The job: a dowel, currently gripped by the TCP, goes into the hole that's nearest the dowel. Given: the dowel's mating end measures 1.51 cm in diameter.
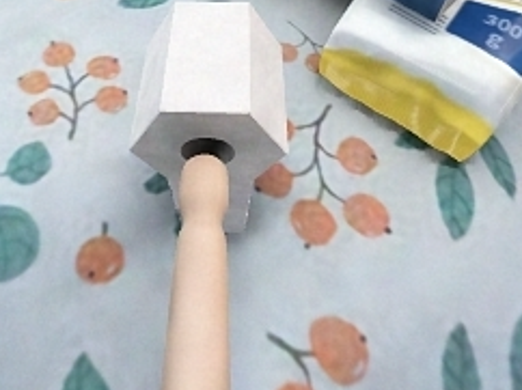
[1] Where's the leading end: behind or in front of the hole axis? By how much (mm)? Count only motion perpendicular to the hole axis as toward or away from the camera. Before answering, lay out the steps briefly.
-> Leading end at [205, 157], hole at [207, 152]
Gap along the axis ≈ 7.7 mm
Pushed straight in, it lands at [206, 137]
Its miss has a component of 15.4 px toward the viewer
Scale that way ≈ 1.58 px/mm
Offset = 15.4 / 1.58 = 9.7 mm
Final answer: In front, 9.7 mm

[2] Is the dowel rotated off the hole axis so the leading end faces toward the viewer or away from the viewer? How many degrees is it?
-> Away, 1 degree

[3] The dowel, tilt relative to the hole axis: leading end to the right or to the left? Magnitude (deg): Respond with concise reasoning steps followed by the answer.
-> Leading end at [205, 157]
50 mm back along its center line: [197, 328]
If it were straight, that would be at [194, 329]
The difference has a component of 3.3 px to the right
At about 3.96 px/mm, that's 3.3 / 3.96 = 0.8 mm
Its rear end leans asin(0.8 / 50) = 1° that way, so its leading end points to the left
Final answer: Left, 1 degree
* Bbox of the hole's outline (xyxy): [180, 137, 234, 166]
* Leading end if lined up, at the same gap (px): [206, 172]
